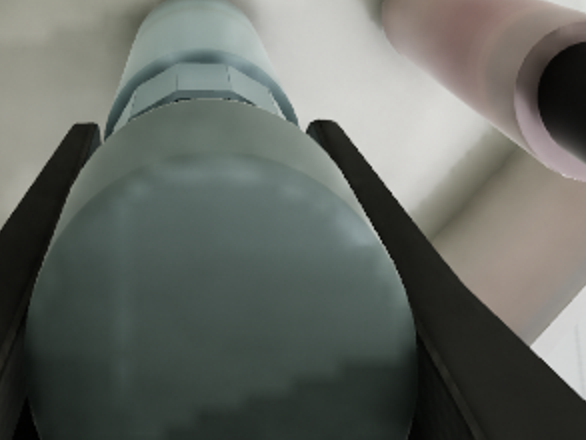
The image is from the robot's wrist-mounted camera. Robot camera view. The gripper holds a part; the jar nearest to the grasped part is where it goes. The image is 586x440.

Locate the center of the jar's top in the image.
[205, 196]

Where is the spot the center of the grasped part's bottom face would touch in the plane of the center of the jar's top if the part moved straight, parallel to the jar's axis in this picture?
[206, 181]

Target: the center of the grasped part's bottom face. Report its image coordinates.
[210, 250]

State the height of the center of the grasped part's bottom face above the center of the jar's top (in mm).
15.3

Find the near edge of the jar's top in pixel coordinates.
[198, 87]

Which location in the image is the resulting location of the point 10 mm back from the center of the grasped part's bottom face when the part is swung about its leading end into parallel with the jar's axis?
[215, 315]

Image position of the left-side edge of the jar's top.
[99, 200]

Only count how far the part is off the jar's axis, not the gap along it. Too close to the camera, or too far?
Too close.

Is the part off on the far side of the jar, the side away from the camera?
No

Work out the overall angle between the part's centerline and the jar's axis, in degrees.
1
